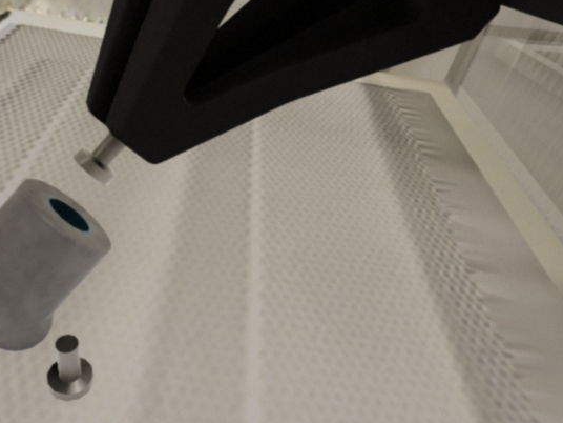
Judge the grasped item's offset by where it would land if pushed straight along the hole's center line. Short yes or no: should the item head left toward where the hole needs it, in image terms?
No

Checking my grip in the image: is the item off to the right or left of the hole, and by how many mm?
Left, 2.8 mm
